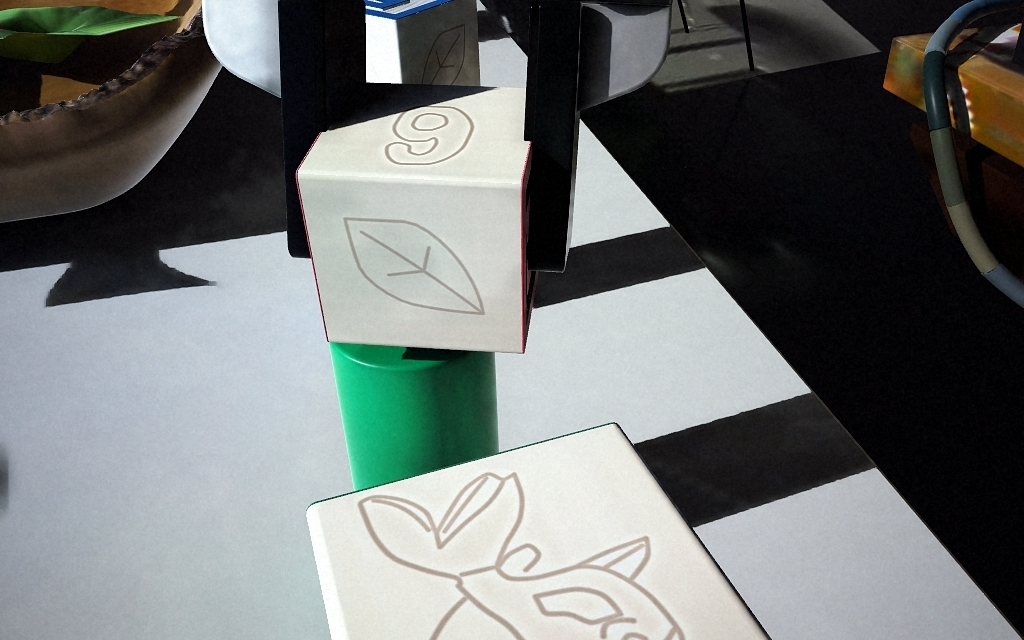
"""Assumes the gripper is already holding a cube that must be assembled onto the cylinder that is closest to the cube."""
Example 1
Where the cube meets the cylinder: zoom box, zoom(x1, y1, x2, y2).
zoom(210, 40, 620, 450)
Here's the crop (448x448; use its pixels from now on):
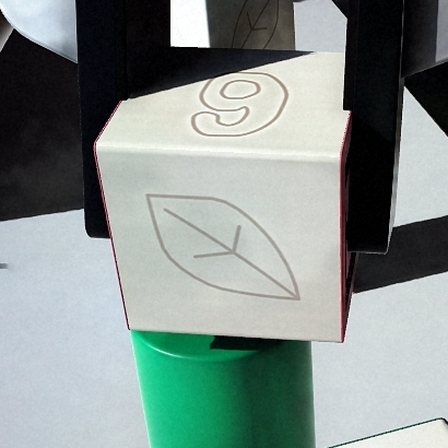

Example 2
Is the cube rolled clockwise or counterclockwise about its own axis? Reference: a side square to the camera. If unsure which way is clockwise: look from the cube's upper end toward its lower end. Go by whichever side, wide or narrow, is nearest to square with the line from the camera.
Clockwise

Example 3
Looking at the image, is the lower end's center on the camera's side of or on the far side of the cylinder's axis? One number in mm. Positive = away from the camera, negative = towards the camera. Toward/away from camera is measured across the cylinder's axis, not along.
-4.6

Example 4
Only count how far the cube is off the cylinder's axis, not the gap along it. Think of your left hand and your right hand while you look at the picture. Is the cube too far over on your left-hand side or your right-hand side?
It's too far over on the right-hand side.

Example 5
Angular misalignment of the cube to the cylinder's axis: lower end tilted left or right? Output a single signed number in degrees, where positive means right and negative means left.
0

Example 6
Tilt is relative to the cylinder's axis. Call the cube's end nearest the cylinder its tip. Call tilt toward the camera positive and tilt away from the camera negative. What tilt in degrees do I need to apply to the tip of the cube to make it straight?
+5°

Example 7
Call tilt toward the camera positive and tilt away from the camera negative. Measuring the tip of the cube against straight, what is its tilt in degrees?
-5°

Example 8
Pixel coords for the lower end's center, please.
(254, 276)

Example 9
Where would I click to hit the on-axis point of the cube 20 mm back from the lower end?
(245, 160)

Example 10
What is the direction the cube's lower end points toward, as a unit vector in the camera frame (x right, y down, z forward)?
[0.01, 0.78, 0.63]

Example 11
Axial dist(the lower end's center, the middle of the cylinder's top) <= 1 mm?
No

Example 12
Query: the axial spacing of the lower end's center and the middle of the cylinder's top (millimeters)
7.2

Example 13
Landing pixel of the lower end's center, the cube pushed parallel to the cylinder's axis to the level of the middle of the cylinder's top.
(256, 315)
